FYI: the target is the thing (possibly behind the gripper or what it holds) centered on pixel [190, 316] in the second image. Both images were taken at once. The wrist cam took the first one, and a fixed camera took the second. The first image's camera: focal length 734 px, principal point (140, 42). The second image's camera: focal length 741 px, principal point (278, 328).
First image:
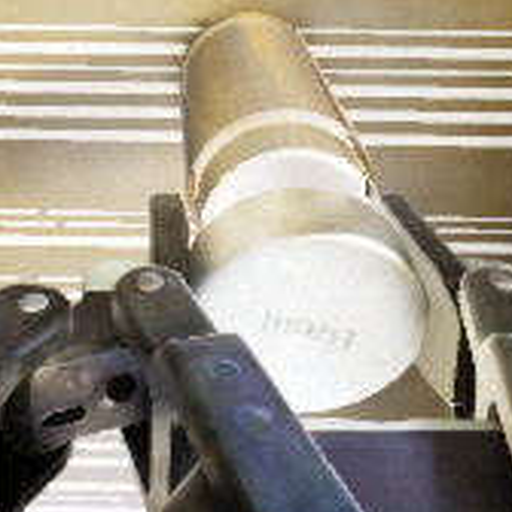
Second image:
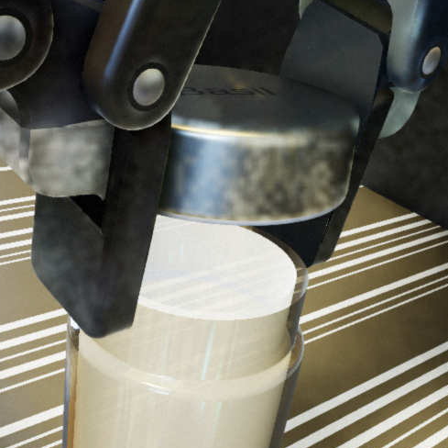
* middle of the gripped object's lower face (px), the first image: (293, 277)
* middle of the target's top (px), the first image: (282, 198)
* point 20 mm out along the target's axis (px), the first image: (298, 251)
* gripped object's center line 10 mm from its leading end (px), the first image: (303, 315)
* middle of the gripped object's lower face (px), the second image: (217, 175)
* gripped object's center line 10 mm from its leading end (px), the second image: (221, 115)
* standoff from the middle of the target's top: 27 mm
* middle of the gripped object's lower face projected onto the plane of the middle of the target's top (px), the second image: (196, 310)
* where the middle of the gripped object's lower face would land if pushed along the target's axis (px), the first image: (272, 202)
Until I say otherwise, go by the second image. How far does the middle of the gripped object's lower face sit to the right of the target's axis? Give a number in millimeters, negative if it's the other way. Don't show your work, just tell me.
+1
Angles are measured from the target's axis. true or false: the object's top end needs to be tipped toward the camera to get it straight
true
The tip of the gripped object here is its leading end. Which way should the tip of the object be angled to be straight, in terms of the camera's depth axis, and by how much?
Away from the camera, 3°
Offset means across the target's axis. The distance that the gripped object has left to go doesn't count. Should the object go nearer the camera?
Yes
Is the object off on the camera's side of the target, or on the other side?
the other side
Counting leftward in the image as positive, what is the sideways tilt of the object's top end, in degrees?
4°
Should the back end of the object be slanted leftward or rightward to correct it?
It should be slanted rightward.
